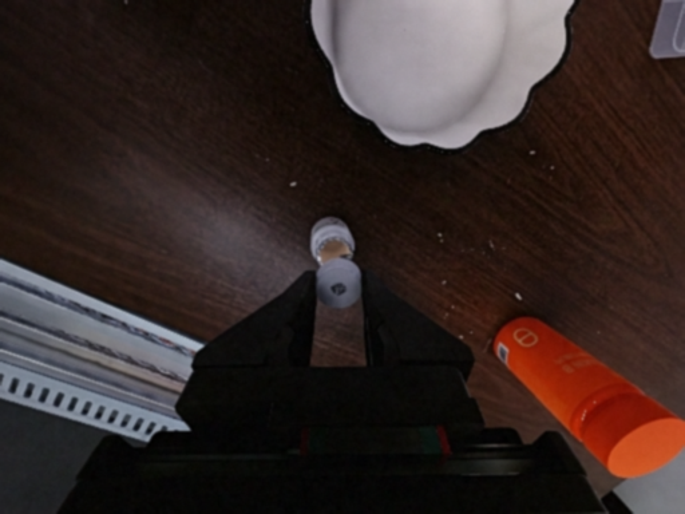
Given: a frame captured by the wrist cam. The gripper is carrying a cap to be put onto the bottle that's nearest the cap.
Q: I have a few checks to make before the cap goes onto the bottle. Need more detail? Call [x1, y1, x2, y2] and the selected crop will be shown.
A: [250, 190, 390, 330]
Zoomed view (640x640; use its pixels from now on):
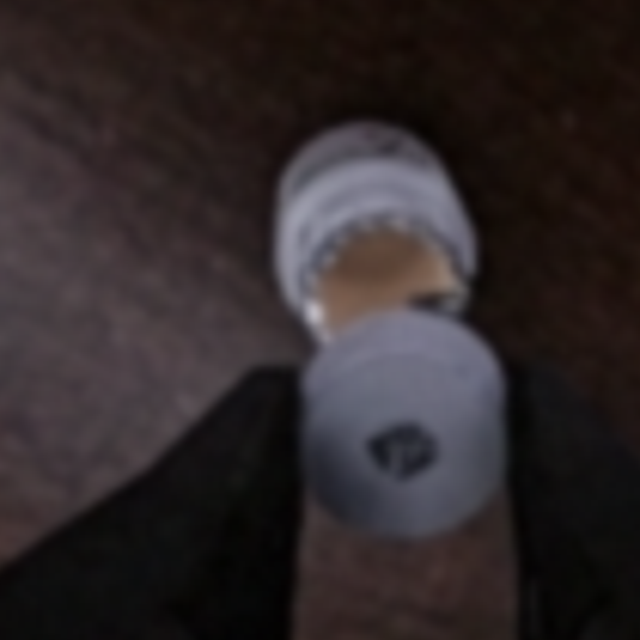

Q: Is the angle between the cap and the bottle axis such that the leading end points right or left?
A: right

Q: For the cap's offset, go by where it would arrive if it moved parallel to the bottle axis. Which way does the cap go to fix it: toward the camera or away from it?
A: Toward the camera, 10 mm.

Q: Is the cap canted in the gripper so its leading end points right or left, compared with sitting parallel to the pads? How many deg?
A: 0°
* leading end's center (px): [404, 402]
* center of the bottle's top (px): [385, 297]
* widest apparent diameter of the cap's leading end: 204 px
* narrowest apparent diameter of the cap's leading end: 179 px
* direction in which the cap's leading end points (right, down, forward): [0.00, -0.40, 0.92]
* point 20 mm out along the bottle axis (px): [397, 353]
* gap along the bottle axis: 12 mm
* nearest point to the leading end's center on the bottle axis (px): [392, 328]
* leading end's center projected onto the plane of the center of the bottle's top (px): [396, 365]
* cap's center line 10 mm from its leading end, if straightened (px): [411, 437]
